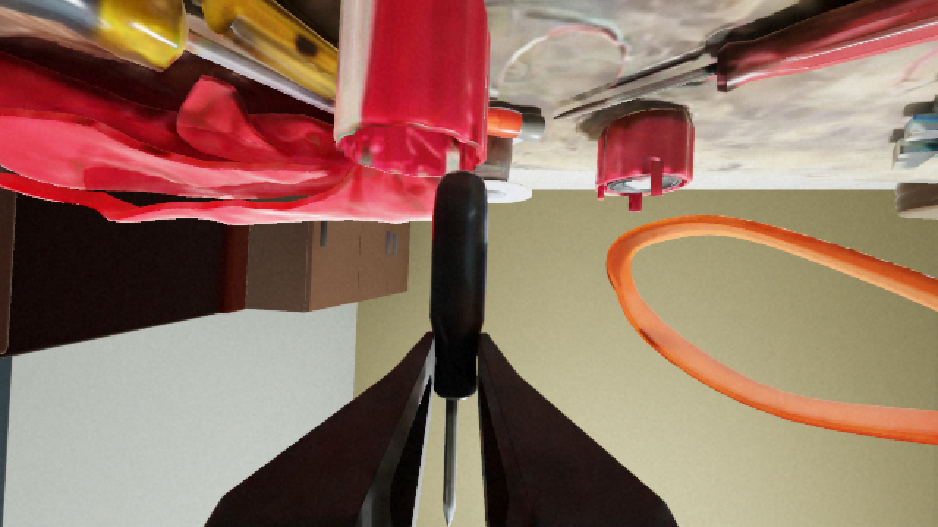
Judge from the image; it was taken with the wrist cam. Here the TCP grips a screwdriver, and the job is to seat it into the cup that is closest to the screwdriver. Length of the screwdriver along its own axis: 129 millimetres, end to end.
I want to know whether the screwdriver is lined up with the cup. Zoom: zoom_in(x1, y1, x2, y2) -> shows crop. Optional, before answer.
zoom_in(240, 0, 610, 370)
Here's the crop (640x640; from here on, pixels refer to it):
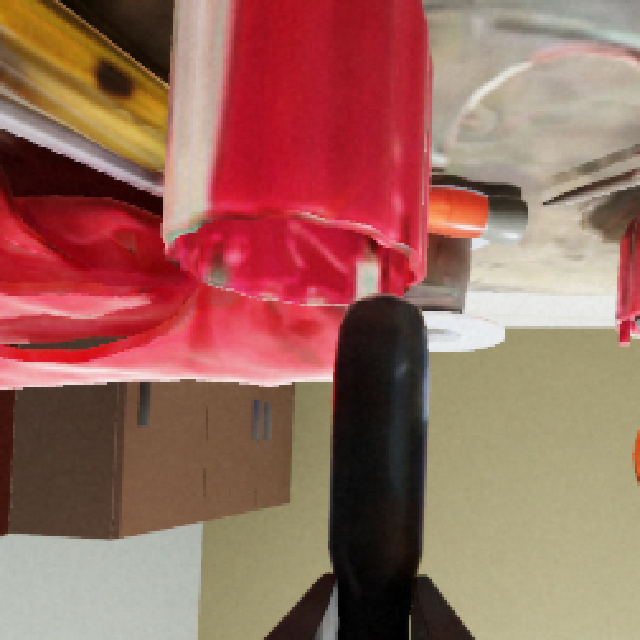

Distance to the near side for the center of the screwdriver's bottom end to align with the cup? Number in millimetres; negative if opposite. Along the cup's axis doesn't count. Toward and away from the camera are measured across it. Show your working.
Leading end at x=384, y=300, cup at x=299, y=269
Gap along the axis ≈ 2.8 mm
Pushed straight in, it lands at x=384, y=287
Its miss has a component of 10.9 px to the far side
Scale that way ≈ 1.62 px/mm
Offset = 10.9 / 1.62 = 6.7 mm
Answer: 6.7

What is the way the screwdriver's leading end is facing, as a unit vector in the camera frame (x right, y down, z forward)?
[0.03, -1.00, 0.02]

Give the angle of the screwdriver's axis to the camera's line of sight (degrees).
73

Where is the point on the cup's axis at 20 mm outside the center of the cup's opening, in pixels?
x=295, y=369
